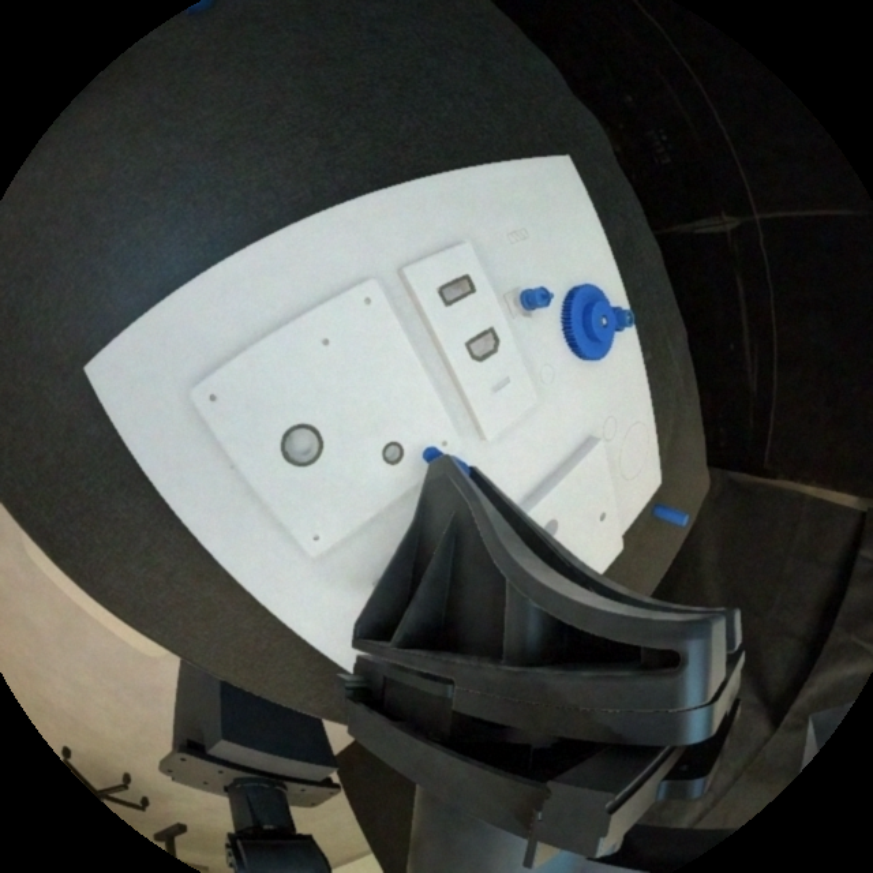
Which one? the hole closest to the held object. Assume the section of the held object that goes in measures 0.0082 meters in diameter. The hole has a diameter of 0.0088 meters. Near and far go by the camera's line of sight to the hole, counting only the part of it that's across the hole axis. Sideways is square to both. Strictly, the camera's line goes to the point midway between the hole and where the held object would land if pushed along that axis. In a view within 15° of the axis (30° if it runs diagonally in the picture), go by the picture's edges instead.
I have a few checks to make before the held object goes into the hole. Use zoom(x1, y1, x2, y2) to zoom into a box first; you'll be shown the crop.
zoom(350, 390, 490, 530)
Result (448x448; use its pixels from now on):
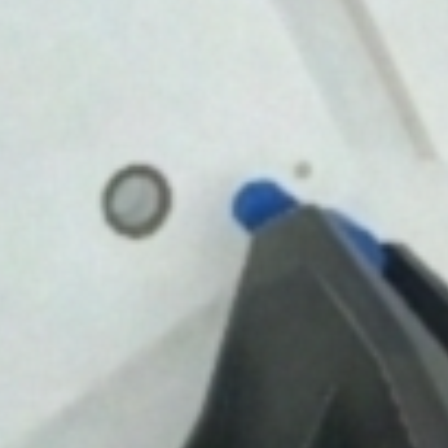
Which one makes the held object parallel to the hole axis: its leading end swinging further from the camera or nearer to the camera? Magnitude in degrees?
Can't tell exactly from this view: probably between 25° nearer and 8° further. A closer look or another angle would help.
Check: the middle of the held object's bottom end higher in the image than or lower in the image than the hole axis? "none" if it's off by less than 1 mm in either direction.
higher
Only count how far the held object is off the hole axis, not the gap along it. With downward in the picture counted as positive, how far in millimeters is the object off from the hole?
-9.1 mm
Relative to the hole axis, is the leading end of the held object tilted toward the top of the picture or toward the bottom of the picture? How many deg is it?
Unclear from this view: somewhere between 28° up and 2° down. A closer look or another angle would help.
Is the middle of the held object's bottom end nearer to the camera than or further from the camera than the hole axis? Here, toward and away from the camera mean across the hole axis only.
further
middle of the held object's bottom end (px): [257, 203]
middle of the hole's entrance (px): [137, 201]
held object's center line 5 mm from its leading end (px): [270, 214]
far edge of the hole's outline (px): [157, 213]
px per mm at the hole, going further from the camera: 5.4
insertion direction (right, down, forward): [-0.46, -0.18, 0.87]
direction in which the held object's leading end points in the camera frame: [-0.40, -0.28, 0.88]
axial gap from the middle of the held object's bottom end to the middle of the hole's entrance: 26.5 mm
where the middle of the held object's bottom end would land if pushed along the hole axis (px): [188, 169]
